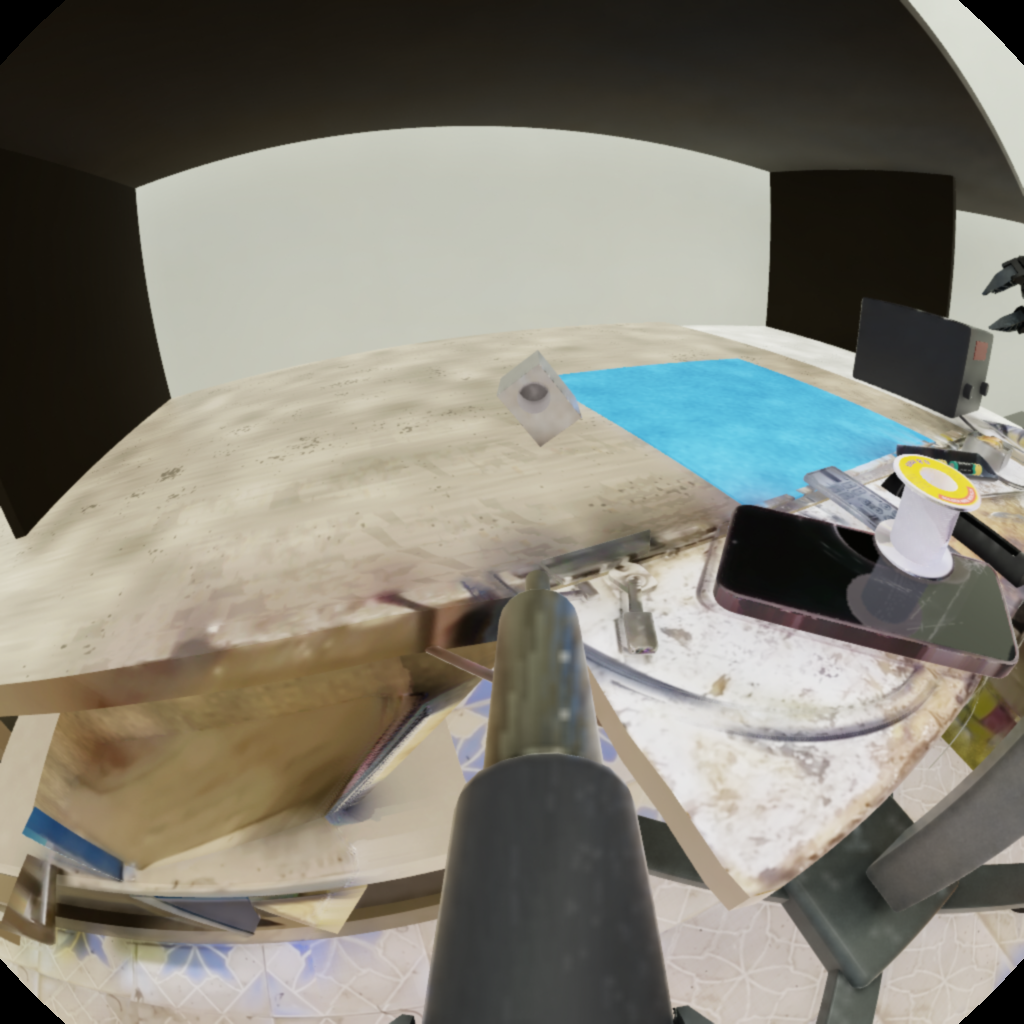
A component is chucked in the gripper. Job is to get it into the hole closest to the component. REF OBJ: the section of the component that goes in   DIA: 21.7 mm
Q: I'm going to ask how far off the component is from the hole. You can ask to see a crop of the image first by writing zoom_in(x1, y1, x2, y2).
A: zoom_in(260, 270, 860, 870)
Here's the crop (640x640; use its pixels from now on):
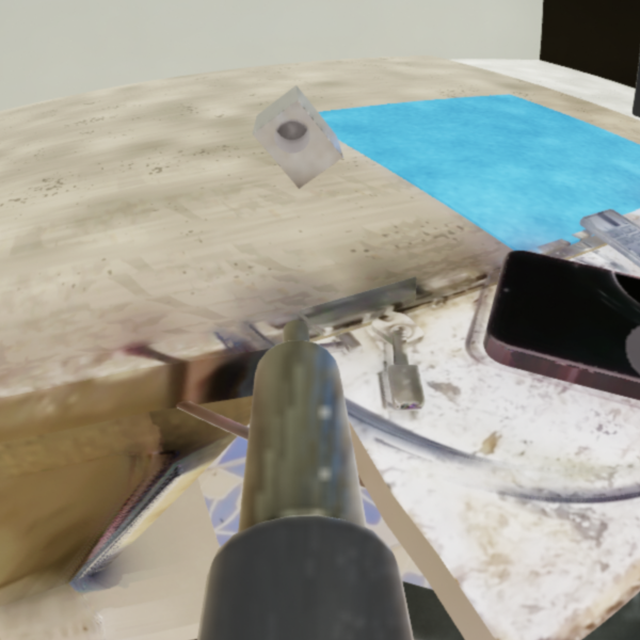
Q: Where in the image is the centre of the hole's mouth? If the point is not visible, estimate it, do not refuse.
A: [292, 136]
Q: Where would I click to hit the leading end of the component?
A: [295, 331]
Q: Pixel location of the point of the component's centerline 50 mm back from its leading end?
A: [299, 432]
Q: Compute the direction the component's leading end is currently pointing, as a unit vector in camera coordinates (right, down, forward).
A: [0.03, -0.31, 0.95]
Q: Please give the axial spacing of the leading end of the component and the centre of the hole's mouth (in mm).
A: 203 mm
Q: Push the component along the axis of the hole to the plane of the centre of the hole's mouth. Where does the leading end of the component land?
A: [292, 136]
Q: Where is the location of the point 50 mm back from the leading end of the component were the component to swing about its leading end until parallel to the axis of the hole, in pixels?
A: [296, 465]
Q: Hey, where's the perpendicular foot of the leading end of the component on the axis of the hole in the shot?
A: [294, 331]
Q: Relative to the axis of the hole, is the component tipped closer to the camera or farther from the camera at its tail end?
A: closer
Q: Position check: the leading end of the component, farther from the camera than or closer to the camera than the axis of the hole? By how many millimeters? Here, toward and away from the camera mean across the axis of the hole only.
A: 0 mm
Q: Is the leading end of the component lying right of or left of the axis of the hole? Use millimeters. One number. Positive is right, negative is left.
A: 0
